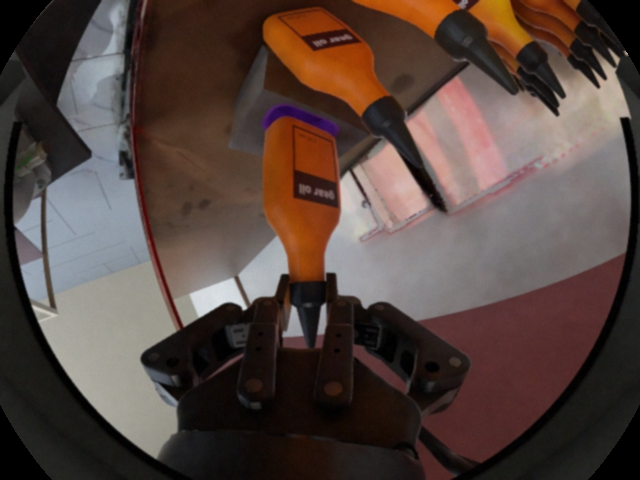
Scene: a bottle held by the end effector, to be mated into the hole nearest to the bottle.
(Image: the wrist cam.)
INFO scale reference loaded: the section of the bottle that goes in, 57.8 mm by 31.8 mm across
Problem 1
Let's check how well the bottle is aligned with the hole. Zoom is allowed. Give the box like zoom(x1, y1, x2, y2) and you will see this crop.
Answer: zoom(70, 60, 390, 380)
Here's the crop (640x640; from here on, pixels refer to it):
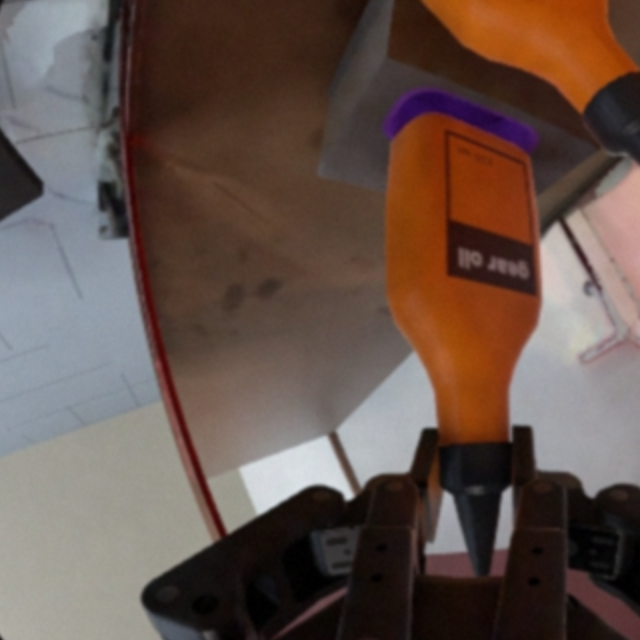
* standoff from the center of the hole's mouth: 6.8 mm
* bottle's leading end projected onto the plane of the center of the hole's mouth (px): (461, 134)
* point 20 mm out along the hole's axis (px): (464, 171)
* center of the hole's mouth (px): (462, 133)
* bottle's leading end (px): (462, 146)
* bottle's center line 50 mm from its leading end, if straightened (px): (466, 254)

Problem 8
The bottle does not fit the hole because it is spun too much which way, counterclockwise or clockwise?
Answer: clockwise

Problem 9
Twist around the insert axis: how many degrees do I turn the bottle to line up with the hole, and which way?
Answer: 4°, counterclockwise
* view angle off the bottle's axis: 53°
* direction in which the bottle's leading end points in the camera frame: [-0.06, -0.98, 0.21]

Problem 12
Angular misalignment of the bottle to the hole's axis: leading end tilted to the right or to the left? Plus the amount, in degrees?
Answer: 0°
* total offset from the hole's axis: 0.4 mm
